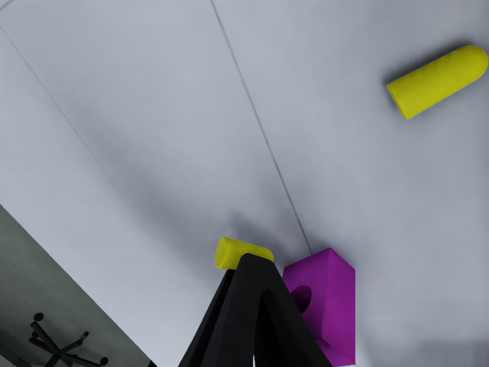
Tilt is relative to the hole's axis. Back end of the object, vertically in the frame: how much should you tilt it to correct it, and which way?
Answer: 26°, up
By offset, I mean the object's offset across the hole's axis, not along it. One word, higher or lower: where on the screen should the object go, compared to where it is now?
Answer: lower
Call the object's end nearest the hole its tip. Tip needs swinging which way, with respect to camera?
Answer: Toward the camera.
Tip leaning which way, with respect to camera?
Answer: Away from the camera.
